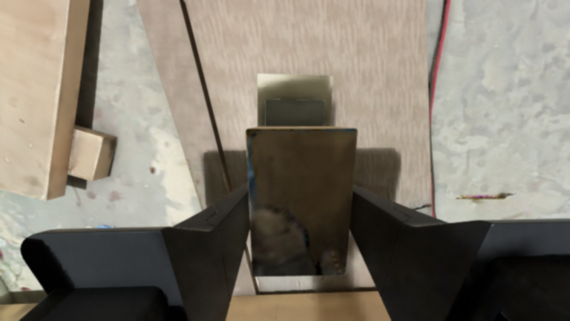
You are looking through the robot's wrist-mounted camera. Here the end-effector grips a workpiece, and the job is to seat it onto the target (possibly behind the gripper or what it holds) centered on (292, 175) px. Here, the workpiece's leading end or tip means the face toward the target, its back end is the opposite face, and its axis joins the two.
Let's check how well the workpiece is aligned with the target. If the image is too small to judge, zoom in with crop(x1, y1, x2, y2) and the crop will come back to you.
crop(170, 60, 410, 300)
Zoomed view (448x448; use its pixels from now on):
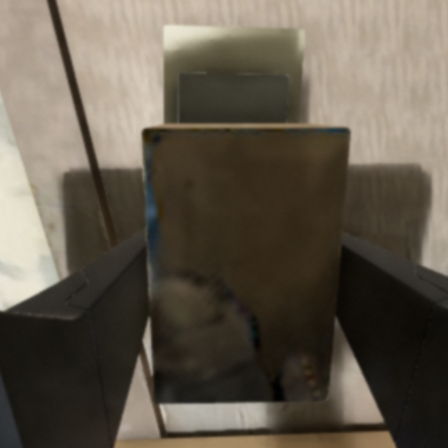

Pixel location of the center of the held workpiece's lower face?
x=233, y=230

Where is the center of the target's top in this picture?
x=229, y=215

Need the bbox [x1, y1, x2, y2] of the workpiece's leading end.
[161, 123, 307, 325]

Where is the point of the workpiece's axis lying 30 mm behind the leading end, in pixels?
x=241, y=266

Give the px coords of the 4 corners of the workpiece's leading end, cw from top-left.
x=161, y=123, x=307, y=123, x=296, y=324, x=168, y=325

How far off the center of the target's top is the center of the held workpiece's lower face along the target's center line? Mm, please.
11.3 mm

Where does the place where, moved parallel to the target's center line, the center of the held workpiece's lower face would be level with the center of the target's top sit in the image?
x=231, y=221

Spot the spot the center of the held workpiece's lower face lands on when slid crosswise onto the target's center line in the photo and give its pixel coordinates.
x=231, y=223

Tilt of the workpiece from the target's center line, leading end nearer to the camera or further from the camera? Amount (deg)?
nearer, 0.9°

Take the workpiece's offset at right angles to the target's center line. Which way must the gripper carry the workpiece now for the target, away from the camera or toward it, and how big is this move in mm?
Toward the camera, 3.0 mm.

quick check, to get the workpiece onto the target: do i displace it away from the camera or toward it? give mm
toward the camera, 3.0 mm

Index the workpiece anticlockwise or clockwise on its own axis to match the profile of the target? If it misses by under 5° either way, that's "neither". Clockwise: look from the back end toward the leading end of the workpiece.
neither

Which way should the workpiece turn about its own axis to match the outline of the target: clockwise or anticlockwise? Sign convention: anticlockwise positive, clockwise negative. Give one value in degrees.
-1.4

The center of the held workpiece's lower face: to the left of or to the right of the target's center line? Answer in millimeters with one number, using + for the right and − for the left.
+0.4
